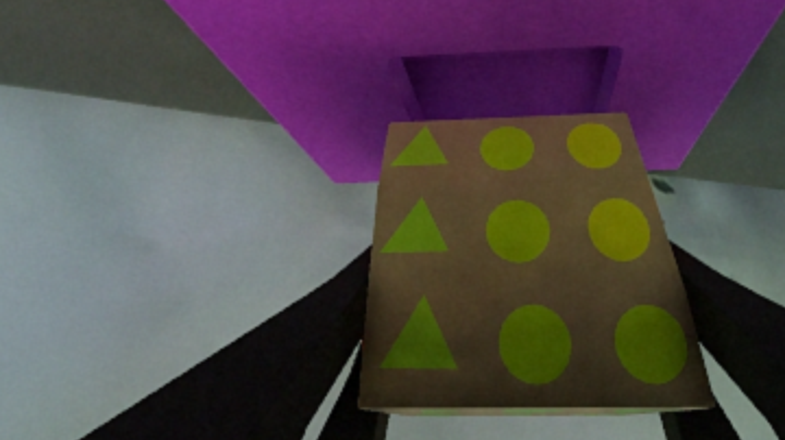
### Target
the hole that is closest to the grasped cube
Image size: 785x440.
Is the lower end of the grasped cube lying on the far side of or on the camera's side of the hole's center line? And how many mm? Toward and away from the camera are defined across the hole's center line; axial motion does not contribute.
0.1 mm to the camera's side
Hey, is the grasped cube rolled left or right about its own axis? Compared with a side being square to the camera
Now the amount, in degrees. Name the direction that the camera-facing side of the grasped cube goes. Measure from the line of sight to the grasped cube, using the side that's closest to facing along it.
1.0° left
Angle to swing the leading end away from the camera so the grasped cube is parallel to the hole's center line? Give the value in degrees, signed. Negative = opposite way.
-3.0
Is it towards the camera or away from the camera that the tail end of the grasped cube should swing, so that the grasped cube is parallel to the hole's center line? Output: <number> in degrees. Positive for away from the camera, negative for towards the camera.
3.0
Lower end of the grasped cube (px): (511, 173)
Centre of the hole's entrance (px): (507, 116)
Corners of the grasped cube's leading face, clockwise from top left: (388, 121), (629, 111), (598, 209), (431, 214)
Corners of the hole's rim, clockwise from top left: (383, 57), (626, 43), (594, 156), (429, 164)
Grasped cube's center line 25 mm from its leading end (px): (514, 261)
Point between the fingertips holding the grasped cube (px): (516, 237)
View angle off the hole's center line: 57.5°
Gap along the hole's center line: 19.7 mm
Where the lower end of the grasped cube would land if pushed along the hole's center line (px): (508, 115)
